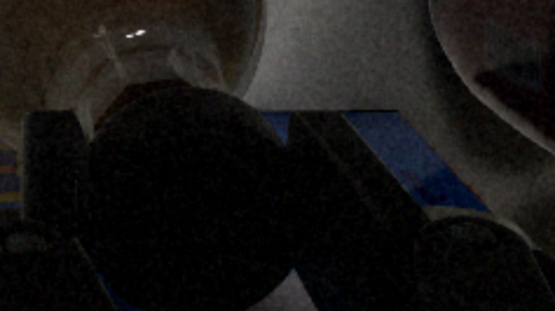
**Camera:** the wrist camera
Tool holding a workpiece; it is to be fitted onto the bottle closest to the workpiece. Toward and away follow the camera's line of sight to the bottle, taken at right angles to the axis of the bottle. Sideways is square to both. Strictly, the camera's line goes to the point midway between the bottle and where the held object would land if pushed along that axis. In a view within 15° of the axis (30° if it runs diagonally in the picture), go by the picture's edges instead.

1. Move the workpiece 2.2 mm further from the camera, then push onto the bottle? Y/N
Yes. It's already straight, so go ahead.
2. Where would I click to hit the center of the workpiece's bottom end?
[182, 187]
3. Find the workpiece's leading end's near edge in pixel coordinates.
[142, 95]
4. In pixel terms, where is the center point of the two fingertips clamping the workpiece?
[179, 169]
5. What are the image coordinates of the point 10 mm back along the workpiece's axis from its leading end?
[196, 217]
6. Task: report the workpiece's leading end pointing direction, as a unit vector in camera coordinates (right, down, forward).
[-0.05, -0.32, 0.95]
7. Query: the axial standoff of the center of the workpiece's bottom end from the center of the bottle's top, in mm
21.4
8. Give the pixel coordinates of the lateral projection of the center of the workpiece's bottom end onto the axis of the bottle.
[186, 200]
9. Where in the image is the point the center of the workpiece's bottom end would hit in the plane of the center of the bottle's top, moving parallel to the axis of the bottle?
[156, 128]
